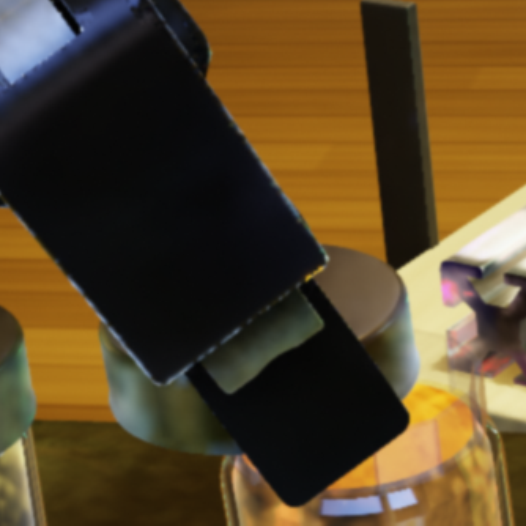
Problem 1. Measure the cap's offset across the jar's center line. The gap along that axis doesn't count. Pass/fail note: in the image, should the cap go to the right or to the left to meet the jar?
To the right

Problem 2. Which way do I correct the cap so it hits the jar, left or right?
right

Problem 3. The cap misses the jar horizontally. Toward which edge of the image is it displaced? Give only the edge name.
left

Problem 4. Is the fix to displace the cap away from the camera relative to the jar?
Yes

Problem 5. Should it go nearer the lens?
No

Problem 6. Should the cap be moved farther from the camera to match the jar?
Yes
